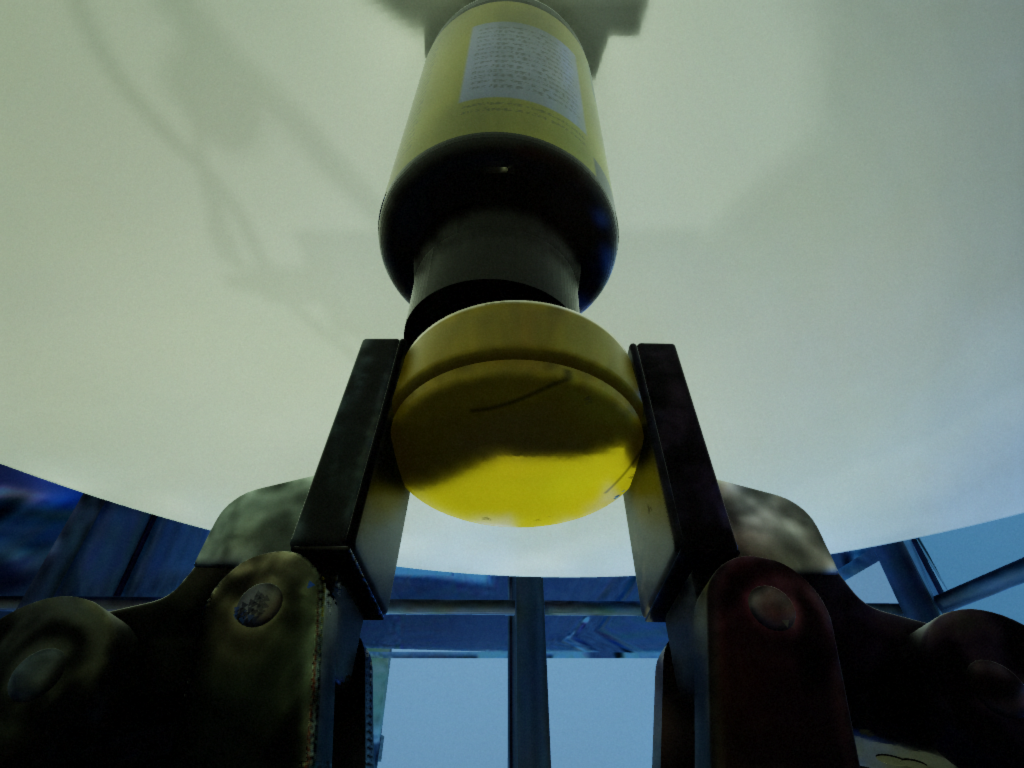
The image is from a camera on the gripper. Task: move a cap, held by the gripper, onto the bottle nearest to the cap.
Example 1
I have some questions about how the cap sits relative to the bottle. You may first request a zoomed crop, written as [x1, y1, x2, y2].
[340, 100, 770, 530]
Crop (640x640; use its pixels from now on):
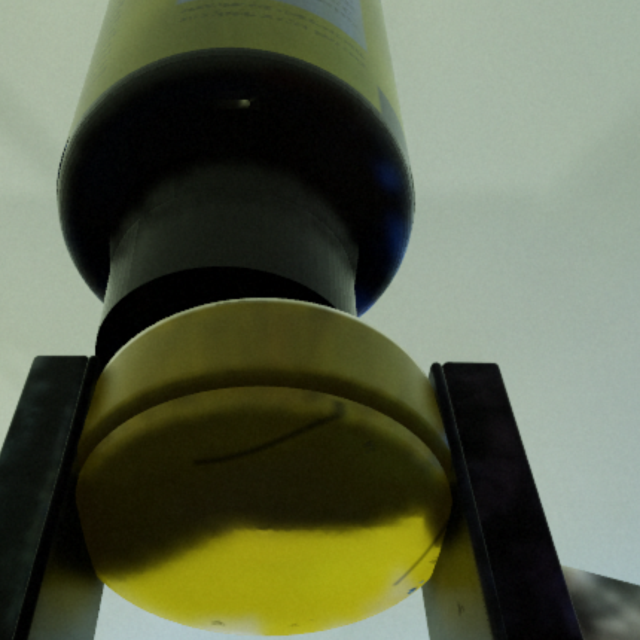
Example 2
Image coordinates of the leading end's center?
[263, 439]
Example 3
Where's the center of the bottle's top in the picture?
[228, 368]
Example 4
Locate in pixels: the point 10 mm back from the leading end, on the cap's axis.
[262, 507]
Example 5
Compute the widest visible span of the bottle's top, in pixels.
266
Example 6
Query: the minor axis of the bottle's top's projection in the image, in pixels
180
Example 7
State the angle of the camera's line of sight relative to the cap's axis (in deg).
46.7
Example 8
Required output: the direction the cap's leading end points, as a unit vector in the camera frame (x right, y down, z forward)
[0.02, -0.71, 0.70]
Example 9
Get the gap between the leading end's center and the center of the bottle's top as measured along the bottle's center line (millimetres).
8.6
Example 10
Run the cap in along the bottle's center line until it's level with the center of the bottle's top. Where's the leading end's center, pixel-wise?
[263, 382]
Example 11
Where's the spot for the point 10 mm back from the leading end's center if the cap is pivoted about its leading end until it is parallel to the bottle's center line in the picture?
[262, 514]
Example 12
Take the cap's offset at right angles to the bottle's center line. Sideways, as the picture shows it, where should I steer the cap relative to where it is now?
Further left
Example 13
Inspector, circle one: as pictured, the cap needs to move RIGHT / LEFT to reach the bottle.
Left
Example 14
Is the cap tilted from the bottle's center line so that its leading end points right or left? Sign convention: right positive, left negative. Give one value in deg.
0.4
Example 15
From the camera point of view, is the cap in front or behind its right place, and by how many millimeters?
Behind, 2.4 mm
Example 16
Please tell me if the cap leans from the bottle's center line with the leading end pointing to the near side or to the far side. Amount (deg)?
6.8° to the far side
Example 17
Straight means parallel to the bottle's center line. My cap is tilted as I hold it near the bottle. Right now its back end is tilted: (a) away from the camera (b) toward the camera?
b
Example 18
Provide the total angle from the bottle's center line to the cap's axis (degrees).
6.8
